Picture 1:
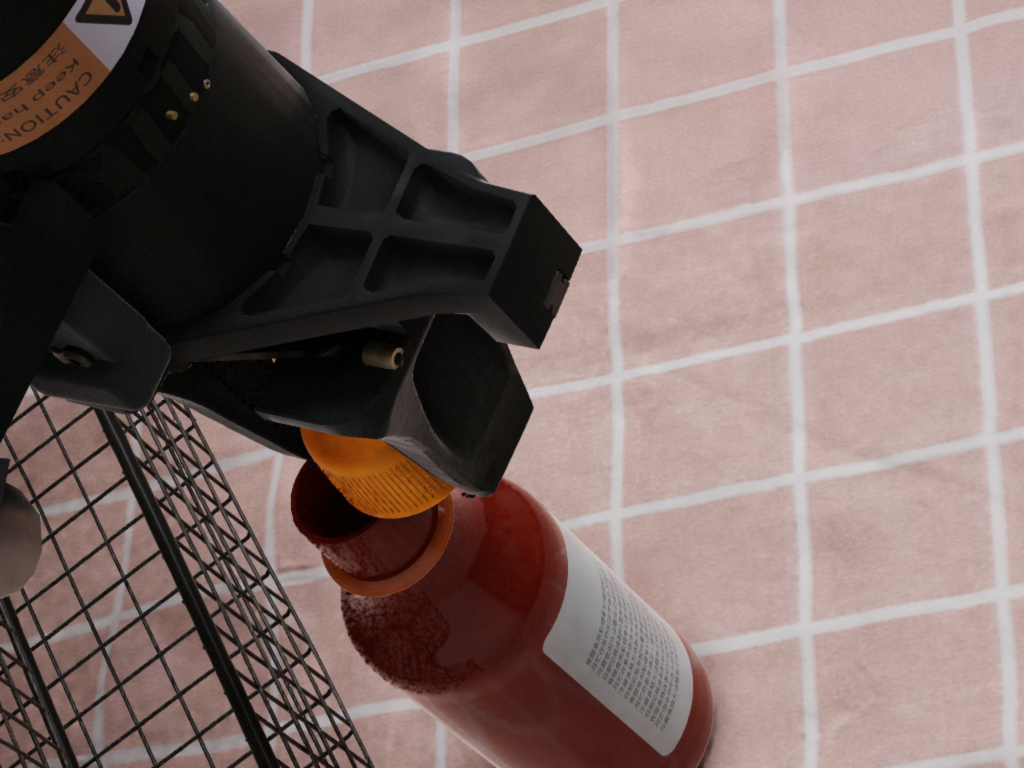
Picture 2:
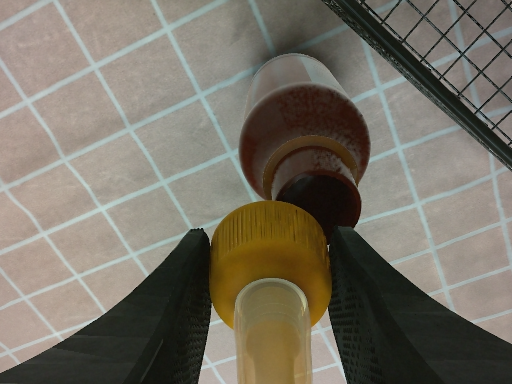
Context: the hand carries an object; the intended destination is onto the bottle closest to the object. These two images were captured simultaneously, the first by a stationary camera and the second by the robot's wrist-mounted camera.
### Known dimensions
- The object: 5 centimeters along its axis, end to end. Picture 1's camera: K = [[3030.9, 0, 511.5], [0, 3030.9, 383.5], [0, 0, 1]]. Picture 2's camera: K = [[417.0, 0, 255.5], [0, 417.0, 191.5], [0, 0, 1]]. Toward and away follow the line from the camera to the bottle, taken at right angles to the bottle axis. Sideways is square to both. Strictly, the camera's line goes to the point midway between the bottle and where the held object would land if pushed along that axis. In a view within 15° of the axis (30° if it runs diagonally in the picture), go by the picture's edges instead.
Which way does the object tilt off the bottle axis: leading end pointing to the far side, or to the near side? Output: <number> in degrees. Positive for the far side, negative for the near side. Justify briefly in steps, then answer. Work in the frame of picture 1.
If it were straight, the object would be seen about 39° from end-on
It's seen about 40° from end-on
Its back end leans 40 - 39 = 1° to the far side, so its leading end points to the near side
=> -1

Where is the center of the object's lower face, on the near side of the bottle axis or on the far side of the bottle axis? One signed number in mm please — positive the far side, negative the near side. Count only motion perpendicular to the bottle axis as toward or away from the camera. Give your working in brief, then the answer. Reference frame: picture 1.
Picture 1: leading end at [409, 445], bottle at [343, 488]
Picture 2: leading end at [268, 250], bottle at [317, 210]
Let g be the gap along the axis, d the offset away from picture 1's camera, and s the offset downward in picture 1
s ≈ -15.2 mm
In picture 1 it looks -4.1 mm out along the axis: 0.63 g + 0.78 d + 0.02 s = -4.1
In picture 2 it looks -15.8 mm across the axis (right is positive): 0.79 d + 0.62 s = -15.8
Solving: g = 4.0 mm, d = -8.1 mm
=> -8.1

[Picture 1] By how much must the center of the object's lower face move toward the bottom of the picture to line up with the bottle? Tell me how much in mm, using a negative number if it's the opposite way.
15.2
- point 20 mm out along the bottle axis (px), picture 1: [294, 445]
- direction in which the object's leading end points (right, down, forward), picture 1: [0.43, 0.47, 0.77]
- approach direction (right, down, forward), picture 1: [0.43, 0.44, 0.79]
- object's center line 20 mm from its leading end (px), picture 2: [270, 299]
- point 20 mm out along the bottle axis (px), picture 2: [327, 251]
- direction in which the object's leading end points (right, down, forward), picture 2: [0.01, -0.46, 0.89]
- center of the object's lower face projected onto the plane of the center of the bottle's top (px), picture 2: [268, 242]
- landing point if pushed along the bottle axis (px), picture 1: [418, 453]
